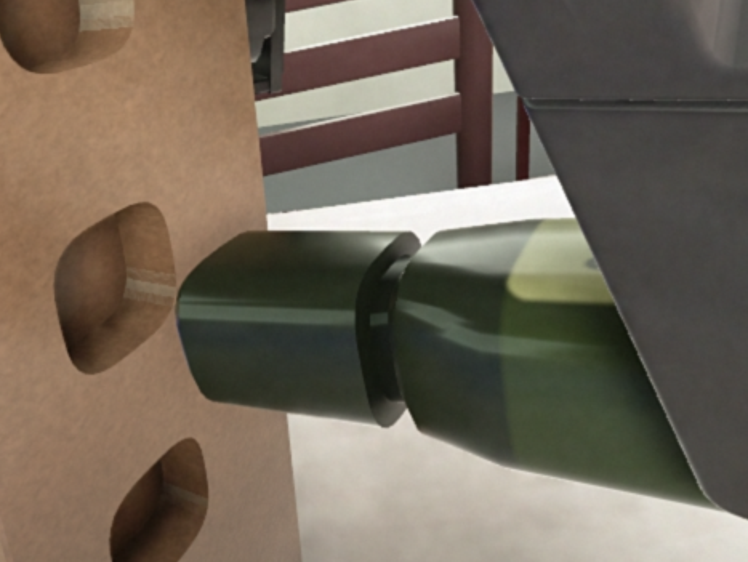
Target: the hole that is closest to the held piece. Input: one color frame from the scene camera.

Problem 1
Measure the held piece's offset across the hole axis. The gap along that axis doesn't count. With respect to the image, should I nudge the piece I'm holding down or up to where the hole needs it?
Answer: up

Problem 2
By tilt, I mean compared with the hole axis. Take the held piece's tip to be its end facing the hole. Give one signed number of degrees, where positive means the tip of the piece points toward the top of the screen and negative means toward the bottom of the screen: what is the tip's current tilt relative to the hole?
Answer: -5.3

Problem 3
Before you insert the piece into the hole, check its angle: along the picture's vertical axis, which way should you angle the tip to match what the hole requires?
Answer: Up

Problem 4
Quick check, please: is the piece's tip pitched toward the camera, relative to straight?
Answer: No

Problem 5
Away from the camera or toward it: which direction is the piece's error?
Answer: Away from the camera.

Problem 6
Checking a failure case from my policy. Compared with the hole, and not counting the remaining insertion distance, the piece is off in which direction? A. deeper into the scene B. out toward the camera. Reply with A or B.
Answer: A

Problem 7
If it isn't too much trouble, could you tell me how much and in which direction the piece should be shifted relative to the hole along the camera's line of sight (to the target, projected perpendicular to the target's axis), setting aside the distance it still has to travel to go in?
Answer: 1.6 mm toward the camera
